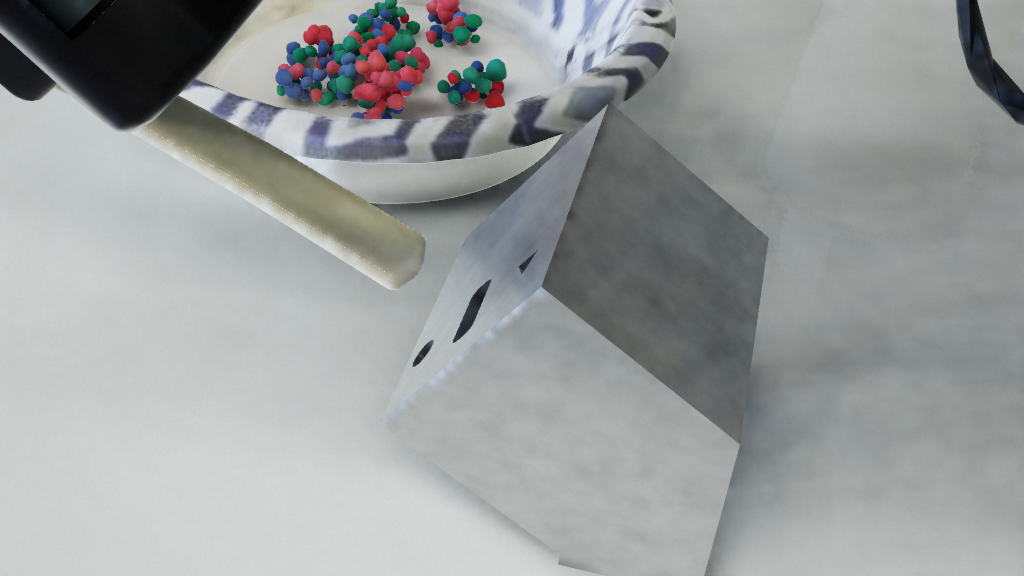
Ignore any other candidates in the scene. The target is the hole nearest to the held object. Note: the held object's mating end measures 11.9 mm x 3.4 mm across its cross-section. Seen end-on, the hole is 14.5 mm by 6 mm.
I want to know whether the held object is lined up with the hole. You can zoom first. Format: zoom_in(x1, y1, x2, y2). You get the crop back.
zoom_in(210, 80, 650, 520)
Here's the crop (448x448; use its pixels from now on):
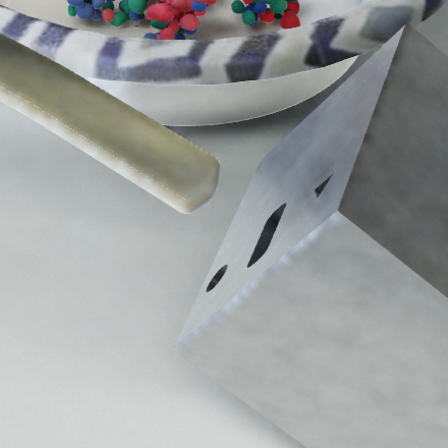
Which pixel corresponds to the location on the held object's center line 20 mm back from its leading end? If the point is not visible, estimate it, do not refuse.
[106, 127]
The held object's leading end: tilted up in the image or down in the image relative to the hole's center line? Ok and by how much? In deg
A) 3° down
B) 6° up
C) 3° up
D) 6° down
B
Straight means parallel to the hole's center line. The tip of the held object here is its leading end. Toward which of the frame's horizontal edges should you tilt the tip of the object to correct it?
Toward the bottom edge
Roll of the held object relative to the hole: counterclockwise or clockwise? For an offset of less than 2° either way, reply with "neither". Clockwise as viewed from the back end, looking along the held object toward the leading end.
clockwise
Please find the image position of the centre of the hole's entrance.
[267, 234]
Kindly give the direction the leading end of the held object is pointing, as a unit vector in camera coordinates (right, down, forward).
[0.85, 0.52, 0.13]
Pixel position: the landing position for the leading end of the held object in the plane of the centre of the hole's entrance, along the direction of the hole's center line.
[271, 236]
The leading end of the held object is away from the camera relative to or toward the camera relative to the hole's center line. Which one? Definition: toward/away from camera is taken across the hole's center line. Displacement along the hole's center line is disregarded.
toward
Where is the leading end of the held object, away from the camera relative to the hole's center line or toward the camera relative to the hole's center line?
toward
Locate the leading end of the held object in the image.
[214, 193]
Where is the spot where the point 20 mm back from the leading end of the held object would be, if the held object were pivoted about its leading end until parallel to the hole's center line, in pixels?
[115, 116]
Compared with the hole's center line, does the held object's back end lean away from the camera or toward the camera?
away
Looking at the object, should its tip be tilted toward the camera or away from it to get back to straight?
away
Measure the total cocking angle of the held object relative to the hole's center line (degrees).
9
